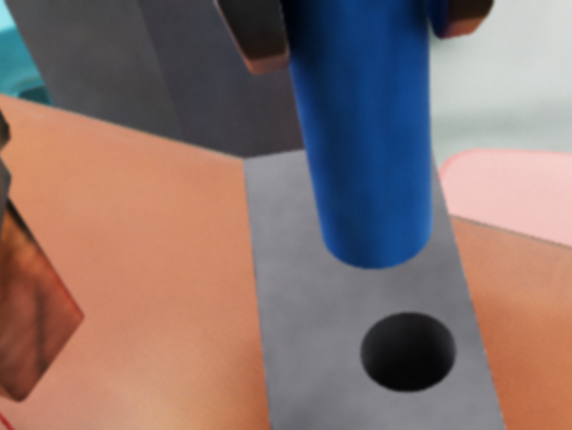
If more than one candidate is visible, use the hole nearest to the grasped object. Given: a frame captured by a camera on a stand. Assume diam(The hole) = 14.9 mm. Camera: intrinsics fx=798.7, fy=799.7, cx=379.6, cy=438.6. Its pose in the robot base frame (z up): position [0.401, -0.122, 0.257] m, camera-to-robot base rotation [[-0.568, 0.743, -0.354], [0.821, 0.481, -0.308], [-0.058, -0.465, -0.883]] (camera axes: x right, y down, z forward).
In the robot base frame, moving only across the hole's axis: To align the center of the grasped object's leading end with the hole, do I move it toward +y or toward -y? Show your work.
Move to the right ≈ 3.2 mm, along [-0.61, 0.79, 0.00]
Move away from the viewer ≈ -1.2 mm, along [-0.79, -0.61, 0.00]
y: 3.2 × 0.79 + -1.2 × -0.61 = 3.3 mm
So: +y

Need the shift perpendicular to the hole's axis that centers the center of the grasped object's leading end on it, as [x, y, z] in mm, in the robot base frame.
[-1.0, 3.2, 0.0]

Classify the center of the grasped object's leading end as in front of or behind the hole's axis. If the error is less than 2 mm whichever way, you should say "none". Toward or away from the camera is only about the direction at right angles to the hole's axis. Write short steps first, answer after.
Lower end at (377, 230), hole at (408, 351)
Gap along the axis ≈ 26.0 mm
Pushed straight in, it lands at (387, 346)
Its miss has a component of 6.3 px away from the viewer
Scale that way ≈ 5.33 px/mm
Offset = 6.3 / 5.33 = 1.2 mm
So: none

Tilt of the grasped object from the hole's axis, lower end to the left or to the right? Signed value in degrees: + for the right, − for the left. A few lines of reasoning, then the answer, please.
Lower end at (377, 230)
20 mm back along its center line: (363, 97)
If it were straight, that would be at (365, 99)
The difference has a component of 2.3 px to the left
At about 9.46 px/mm, that's 2.3 / 9.46 = 0.2 mm
Its rear end leans asin(0.2 / 20) = 1° that way, so its lower end points to the right
So: 1

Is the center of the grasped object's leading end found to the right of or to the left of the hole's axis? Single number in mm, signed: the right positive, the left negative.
-3.2

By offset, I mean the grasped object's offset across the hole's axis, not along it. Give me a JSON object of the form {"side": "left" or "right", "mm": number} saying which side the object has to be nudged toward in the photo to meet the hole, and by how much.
{"side": "right", "mm": 3.2}

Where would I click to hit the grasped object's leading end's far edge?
(374, 190)

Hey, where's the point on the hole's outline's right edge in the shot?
(456, 347)

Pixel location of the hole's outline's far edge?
(405, 312)

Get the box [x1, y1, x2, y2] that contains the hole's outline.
[360, 312, 456, 392]

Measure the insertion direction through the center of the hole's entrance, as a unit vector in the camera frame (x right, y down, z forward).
[0.06, 0.47, 0.88]

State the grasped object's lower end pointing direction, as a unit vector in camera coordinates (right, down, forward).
[0.07, 0.48, 0.88]
